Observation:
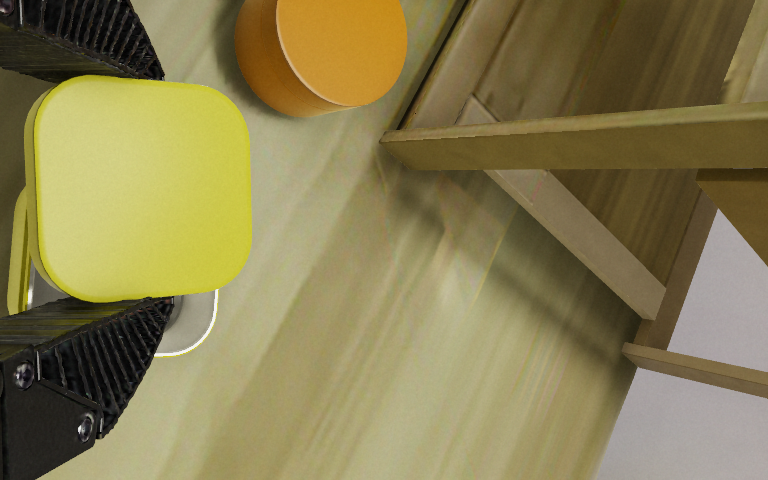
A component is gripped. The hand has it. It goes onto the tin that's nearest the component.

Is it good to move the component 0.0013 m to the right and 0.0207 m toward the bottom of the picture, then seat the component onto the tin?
Not yet. Swing the component's back end 3° to the left, pivoting on its leading end. Twist it 6° clockwise, as seen from its back end. Then make that move, and slide it straight on.
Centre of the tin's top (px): [132, 264]
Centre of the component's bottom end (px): [139, 190]
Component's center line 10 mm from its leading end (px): [153, 189]
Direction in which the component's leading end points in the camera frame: [-0.62, -0.04, 0.78]
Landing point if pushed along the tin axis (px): [126, 191]
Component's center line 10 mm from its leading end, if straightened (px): [150, 189]
